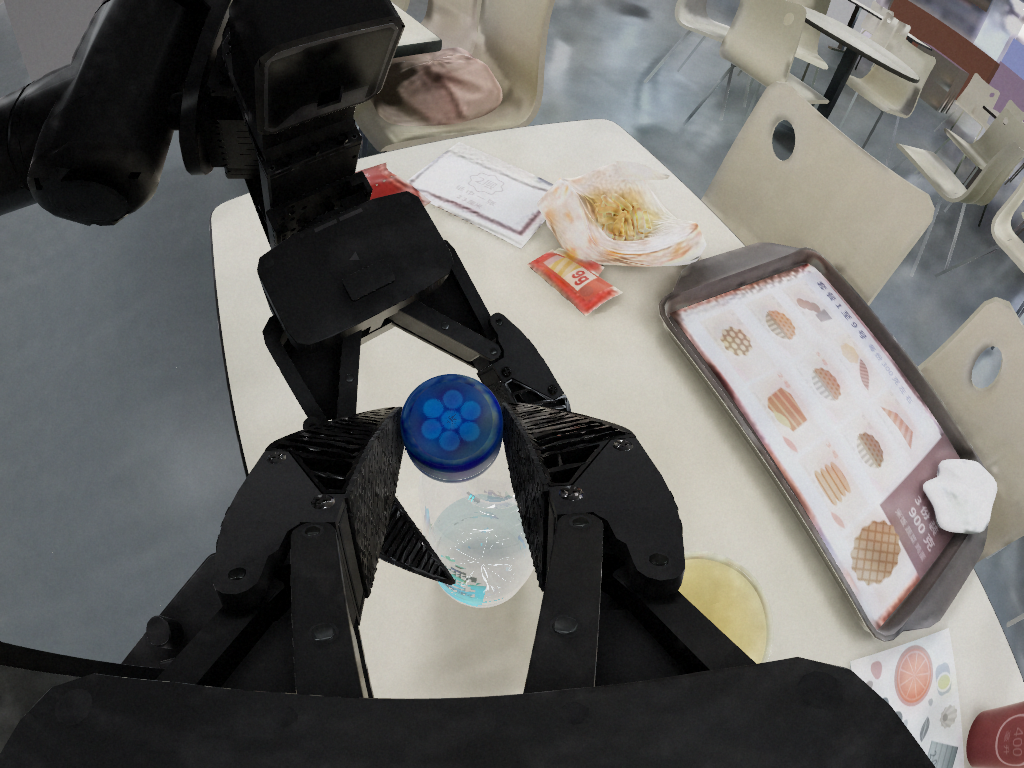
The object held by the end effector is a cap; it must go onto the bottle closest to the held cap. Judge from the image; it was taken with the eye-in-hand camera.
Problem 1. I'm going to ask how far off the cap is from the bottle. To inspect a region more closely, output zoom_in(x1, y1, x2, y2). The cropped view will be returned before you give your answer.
zoom_in(320, 330, 600, 610)
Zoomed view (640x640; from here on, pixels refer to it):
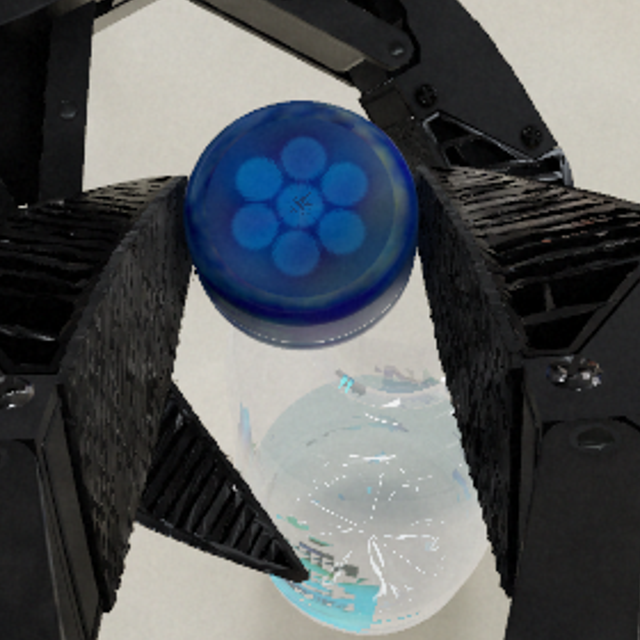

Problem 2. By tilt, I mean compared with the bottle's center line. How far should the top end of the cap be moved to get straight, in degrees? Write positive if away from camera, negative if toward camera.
+9°

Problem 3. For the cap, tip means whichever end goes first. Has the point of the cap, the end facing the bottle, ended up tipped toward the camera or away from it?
Away from it

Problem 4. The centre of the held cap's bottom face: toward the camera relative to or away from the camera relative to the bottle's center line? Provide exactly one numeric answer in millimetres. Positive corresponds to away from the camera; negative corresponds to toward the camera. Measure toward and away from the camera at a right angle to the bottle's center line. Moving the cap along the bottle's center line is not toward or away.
-0.5
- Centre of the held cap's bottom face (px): (304, 241)
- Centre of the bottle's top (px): (404, 275)
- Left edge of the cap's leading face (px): (194, 236)
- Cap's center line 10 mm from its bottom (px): (301, 220)
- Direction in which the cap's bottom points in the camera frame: [-0.07, 0.38, 0.92]
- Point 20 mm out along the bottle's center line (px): (412, 214)
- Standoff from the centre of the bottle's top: 10.9 mm
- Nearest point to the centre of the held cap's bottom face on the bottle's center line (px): (408, 243)
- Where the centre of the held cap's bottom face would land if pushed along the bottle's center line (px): (306, 273)
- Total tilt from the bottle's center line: 9°
